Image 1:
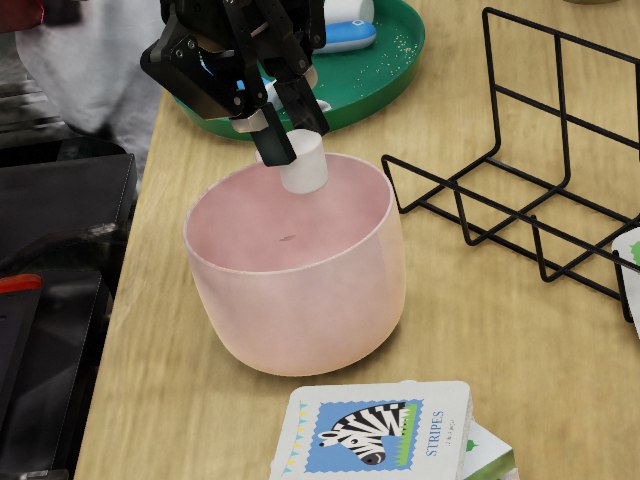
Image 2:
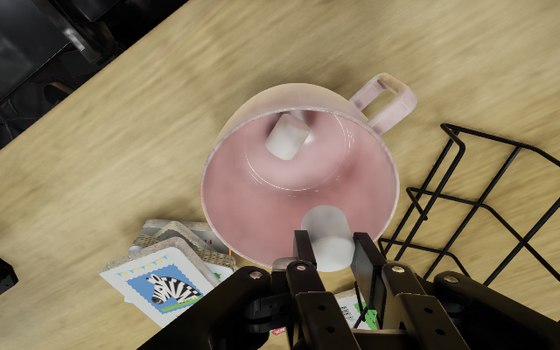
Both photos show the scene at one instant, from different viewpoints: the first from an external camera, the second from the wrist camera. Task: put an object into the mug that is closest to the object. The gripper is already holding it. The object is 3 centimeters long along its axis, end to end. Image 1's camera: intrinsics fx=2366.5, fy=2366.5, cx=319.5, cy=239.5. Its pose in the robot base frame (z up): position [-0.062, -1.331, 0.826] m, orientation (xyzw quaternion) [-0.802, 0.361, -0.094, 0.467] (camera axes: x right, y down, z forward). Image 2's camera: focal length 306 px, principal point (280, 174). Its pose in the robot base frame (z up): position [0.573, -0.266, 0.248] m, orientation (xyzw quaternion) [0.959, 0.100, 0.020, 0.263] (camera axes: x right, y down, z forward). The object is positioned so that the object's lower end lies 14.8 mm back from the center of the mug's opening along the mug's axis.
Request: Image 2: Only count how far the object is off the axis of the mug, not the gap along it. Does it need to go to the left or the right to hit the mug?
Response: left
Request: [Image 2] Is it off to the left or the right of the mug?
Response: right
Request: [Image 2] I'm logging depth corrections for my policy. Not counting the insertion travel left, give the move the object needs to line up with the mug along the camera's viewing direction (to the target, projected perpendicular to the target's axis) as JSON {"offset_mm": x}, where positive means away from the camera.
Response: {"offset_mm": -7}
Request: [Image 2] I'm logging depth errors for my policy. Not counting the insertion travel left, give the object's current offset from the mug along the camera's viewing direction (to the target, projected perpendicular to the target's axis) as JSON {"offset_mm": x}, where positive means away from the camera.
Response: {"offset_mm": 7}
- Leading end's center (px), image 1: (305, 183)
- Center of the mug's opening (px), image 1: (289, 216)
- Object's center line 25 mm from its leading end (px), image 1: (298, 147)
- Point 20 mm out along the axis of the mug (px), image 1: (282, 187)
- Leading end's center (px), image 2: (322, 220)
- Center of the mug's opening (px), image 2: (298, 199)
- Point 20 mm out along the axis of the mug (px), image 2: (299, 218)
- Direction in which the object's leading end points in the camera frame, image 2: [-0.02, -0.52, 0.86]
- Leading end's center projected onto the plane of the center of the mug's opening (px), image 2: (320, 206)
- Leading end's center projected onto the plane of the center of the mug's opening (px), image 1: (310, 204)
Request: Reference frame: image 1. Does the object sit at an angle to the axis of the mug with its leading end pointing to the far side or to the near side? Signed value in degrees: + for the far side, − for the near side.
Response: -1
